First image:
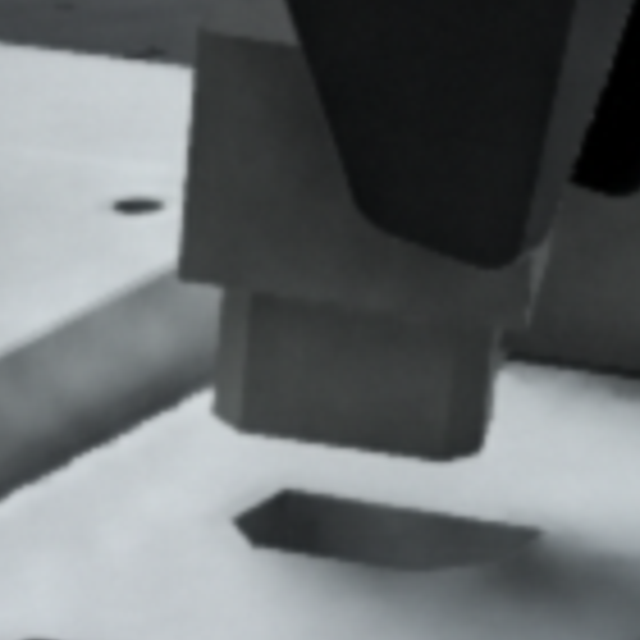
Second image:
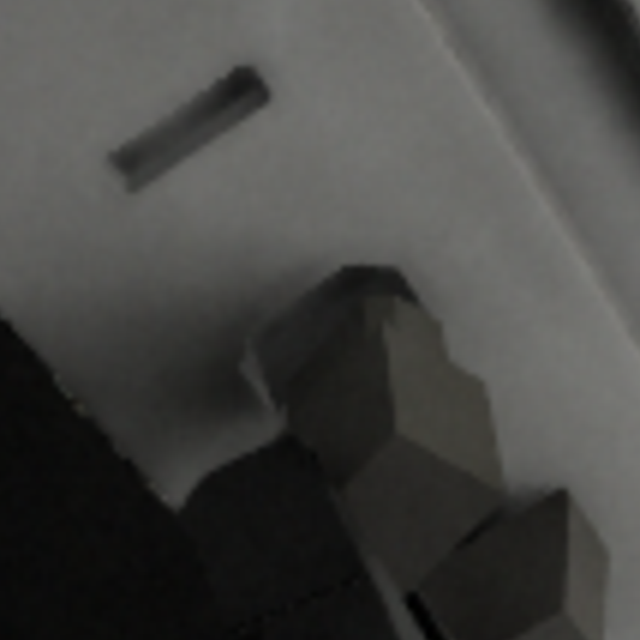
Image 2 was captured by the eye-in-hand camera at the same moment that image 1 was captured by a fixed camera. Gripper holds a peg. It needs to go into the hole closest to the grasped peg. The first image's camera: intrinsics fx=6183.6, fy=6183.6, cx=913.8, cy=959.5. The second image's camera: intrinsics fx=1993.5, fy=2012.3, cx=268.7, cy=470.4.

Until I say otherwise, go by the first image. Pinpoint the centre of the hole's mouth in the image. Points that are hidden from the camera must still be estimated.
(375, 532)
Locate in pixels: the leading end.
(350, 421)
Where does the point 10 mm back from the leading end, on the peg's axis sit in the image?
(365, 270)
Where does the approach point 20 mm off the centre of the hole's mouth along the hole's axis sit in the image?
(362, 218)
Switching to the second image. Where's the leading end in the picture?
(356, 360)
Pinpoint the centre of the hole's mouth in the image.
(325, 330)
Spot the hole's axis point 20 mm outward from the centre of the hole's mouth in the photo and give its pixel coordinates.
(369, 445)
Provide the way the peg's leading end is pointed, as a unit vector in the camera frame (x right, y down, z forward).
[-0.04, -0.65, 0.76]
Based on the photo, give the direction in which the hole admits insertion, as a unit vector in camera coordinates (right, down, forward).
[-0.18, -0.58, 0.79]
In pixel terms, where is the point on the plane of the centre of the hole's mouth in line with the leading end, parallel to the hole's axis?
(341, 324)
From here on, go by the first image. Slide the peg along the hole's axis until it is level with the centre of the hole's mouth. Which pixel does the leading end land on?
(354, 526)
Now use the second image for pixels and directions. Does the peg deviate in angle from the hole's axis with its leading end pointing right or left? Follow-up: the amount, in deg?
right, 9 degrees
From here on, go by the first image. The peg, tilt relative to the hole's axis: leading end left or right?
left
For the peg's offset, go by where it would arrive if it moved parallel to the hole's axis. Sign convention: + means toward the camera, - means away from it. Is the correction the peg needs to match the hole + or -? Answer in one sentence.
The correction is +.
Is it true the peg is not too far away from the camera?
No
